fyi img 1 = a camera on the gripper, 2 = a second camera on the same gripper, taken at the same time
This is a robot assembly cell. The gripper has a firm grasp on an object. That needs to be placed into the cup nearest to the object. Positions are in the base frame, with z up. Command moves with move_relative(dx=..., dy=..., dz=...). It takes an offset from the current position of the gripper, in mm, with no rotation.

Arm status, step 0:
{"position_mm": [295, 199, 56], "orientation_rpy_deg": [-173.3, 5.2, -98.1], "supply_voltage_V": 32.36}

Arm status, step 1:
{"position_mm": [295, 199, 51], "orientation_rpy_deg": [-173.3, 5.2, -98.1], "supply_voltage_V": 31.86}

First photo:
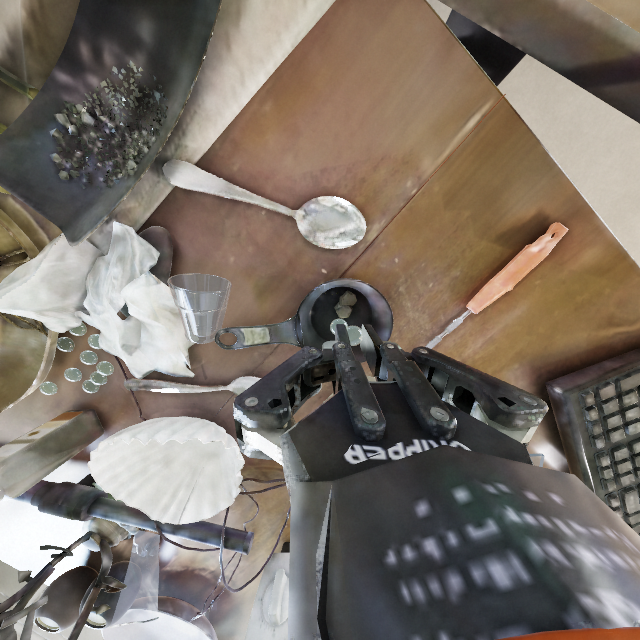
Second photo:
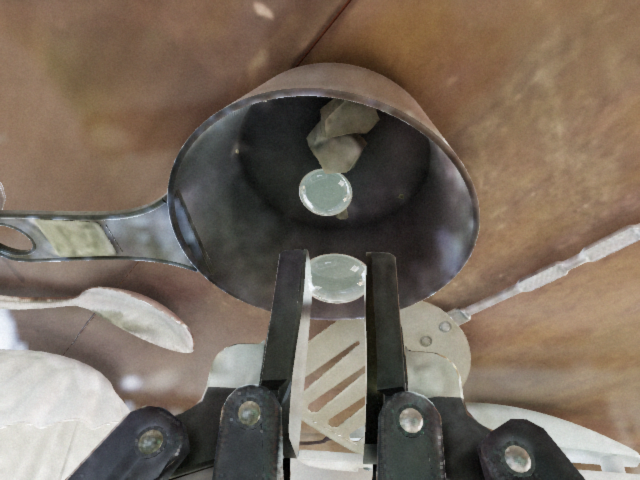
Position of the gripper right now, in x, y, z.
[295, 199, 51]
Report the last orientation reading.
[-173.3, 5.2, -98.1]
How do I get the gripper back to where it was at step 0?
move_relative(dx=0, dy=0, dz=5)
